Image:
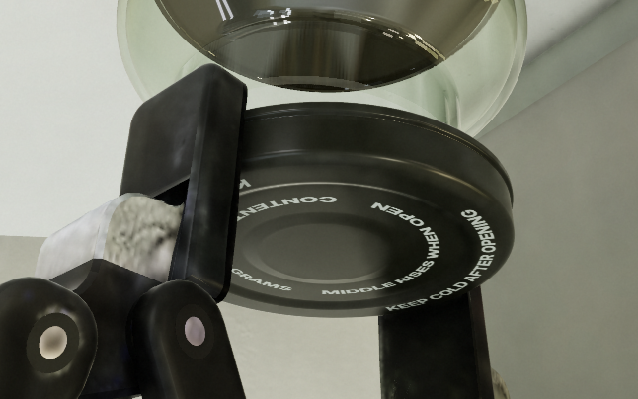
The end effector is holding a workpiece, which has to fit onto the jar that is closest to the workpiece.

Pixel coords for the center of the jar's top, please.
[308, 175]
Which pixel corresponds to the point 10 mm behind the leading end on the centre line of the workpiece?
[324, 255]
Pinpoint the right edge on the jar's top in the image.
[463, 184]
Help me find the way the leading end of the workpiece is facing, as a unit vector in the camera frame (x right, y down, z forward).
[0.05, -0.82, 0.57]
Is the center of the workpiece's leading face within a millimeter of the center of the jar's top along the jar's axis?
No
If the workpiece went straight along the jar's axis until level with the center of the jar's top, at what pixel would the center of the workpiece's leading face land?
[326, 166]
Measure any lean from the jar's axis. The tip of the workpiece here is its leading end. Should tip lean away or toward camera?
away
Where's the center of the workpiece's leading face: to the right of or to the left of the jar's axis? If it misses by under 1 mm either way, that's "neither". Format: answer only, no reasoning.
Right
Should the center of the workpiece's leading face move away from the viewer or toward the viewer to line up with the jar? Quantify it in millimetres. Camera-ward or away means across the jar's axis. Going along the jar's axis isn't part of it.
3.6 mm away
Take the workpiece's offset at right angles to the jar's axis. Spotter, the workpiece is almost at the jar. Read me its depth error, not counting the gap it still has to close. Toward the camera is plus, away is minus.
+3.6 mm
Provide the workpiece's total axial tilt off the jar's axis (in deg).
3
